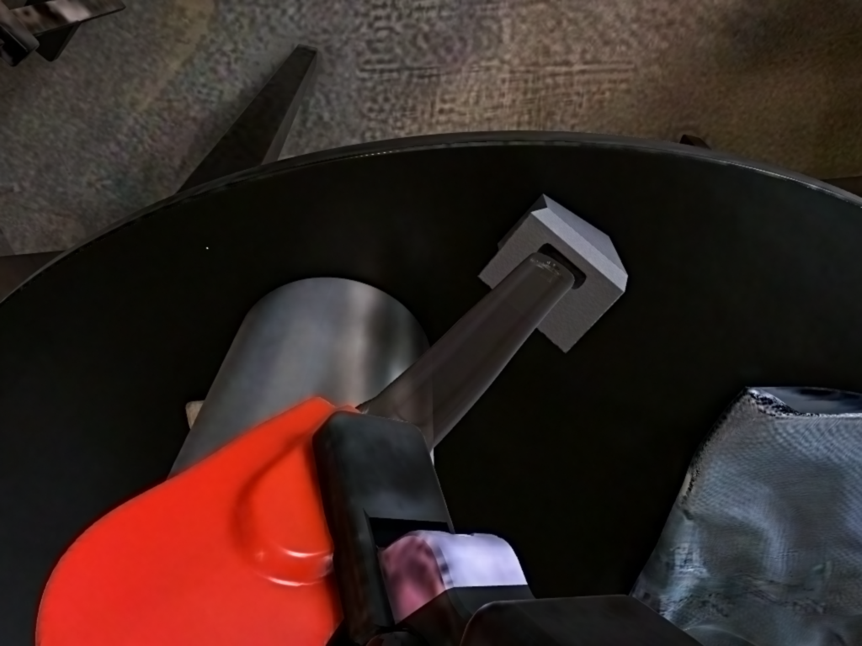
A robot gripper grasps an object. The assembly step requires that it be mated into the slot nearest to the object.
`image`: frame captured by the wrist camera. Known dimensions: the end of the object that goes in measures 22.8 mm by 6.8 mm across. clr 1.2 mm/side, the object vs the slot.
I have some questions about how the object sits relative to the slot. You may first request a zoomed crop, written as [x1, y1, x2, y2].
[500, 210, 610, 320]
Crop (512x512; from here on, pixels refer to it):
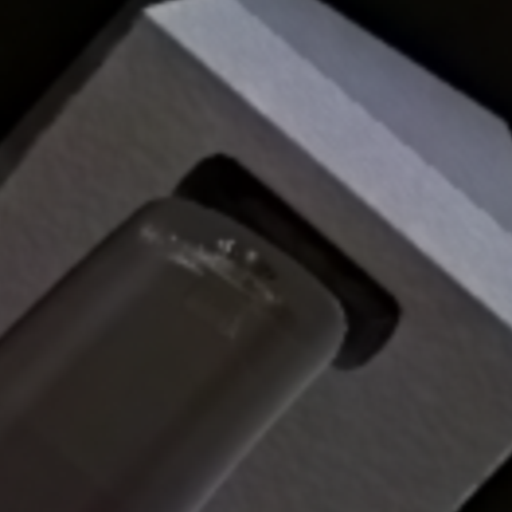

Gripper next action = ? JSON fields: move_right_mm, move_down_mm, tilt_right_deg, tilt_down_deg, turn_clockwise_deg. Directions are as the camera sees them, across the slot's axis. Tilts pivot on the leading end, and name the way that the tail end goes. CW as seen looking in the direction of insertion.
{"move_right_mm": 2.3, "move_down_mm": 0.0, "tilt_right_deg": 4, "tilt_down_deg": -5, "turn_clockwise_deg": 7}
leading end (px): [253, 266]
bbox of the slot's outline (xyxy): [152, 140, 414, 384]
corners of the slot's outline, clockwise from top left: [214, 140], [414, 313], [349, 384], [152, 213]
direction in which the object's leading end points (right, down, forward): [0.38, -0.28, 0.88]

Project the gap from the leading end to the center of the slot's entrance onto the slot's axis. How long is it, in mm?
Hard to tell from nearly end-on: roughly 0 to 19 mm. A look from the side would help.
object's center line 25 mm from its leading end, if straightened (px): [214, 303]
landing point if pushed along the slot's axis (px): [258, 262]
